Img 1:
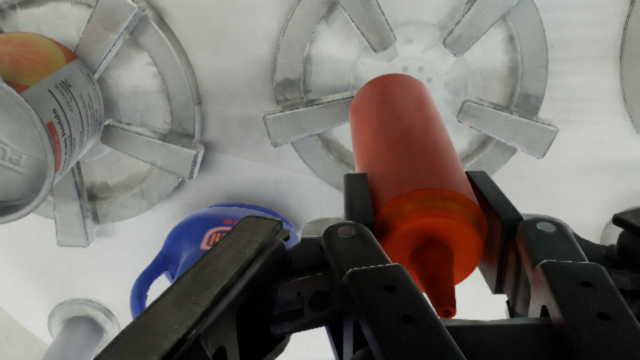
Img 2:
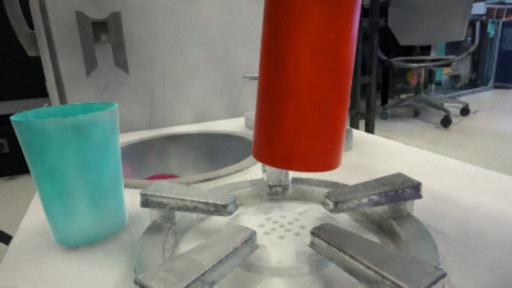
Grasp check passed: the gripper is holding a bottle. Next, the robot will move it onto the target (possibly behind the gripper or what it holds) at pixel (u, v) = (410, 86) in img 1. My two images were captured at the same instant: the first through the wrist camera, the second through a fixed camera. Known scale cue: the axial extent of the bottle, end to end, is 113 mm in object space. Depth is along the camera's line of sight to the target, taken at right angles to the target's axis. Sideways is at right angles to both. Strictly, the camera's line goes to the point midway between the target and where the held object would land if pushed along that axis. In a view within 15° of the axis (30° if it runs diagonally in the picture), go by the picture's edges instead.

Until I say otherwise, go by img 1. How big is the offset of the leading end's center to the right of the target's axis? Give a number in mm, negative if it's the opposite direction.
-12.4
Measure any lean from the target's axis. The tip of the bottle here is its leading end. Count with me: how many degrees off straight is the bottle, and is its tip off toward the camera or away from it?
7.7 degrees, toward the camera.
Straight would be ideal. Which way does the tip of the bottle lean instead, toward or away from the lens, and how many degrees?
Toward the lens, 7.7°
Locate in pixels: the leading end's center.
(391, 112)
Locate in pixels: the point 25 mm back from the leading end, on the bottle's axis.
(399, 140)
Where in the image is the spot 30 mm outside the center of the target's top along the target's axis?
(420, 103)
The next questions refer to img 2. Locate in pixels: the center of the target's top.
(280, 225)
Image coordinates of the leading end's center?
(295, 159)
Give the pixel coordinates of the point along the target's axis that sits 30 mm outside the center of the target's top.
(278, 164)
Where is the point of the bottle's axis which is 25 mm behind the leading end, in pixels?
(302, 97)
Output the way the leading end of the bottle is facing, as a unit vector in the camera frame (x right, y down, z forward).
[-0.08, 0.97, 0.22]
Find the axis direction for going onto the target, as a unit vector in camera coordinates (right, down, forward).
[0.05, 0.96, 0.28]
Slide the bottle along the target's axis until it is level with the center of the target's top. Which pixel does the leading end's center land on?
(297, 238)
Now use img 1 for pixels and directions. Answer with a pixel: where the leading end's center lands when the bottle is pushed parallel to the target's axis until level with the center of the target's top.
(383, 91)
